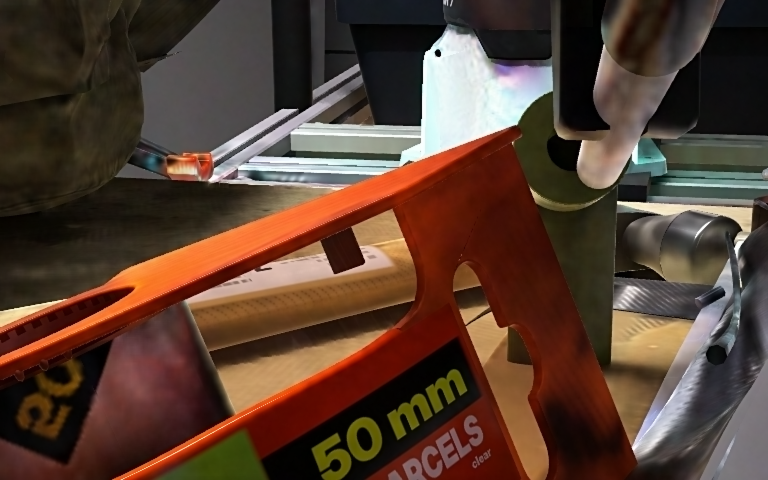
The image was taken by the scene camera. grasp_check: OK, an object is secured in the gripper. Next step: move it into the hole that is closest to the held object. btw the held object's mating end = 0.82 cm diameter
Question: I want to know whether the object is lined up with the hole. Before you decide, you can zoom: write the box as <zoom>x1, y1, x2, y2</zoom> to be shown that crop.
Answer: <zoom>510, 100, 700, 290</zoom>
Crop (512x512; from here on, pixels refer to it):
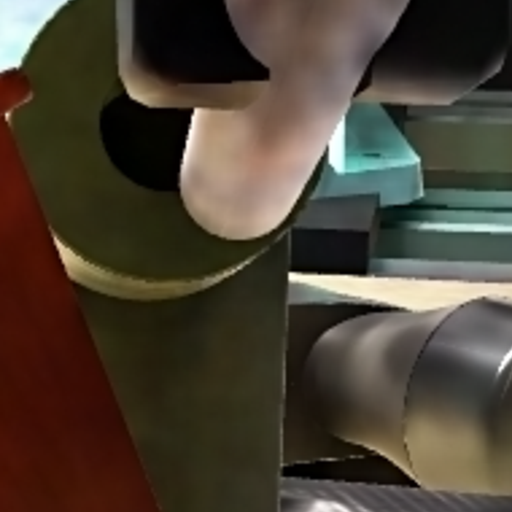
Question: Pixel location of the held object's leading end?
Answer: (238, 181)
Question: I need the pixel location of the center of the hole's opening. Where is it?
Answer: (168, 123)
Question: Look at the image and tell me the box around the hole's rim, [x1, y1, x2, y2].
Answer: [99, 54, 238, 191]
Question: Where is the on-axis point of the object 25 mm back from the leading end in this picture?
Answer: (255, 138)
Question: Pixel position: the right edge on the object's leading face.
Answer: (298, 181)
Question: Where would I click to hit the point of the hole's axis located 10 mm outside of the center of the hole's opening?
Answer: (178, 108)
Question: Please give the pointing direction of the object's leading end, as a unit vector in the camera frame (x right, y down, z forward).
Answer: [0.12, 0.05, 0.99]
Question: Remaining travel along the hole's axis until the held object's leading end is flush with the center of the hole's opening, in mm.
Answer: Hard to tell when looking along the axis: probably 0 to 17 mm. A side view would settle it.
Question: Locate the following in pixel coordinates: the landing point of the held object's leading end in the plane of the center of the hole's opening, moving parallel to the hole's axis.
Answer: (229, 190)
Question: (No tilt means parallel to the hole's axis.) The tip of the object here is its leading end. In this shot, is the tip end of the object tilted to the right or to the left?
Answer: It's tilted to the right.
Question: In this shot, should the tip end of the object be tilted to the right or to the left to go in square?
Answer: It should be tilted to the left.
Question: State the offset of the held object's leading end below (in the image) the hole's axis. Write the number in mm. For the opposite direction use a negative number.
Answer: 5
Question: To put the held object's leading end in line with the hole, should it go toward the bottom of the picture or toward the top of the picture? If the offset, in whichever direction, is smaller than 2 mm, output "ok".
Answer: Up
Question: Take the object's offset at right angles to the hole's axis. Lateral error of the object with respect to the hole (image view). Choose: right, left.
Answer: Right
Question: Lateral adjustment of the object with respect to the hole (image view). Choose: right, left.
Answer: Left
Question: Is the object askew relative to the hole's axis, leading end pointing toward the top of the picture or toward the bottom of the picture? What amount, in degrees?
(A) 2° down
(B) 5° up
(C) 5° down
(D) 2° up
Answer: A
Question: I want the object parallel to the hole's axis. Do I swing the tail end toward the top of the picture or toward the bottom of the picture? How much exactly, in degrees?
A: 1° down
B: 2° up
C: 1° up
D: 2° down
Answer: D
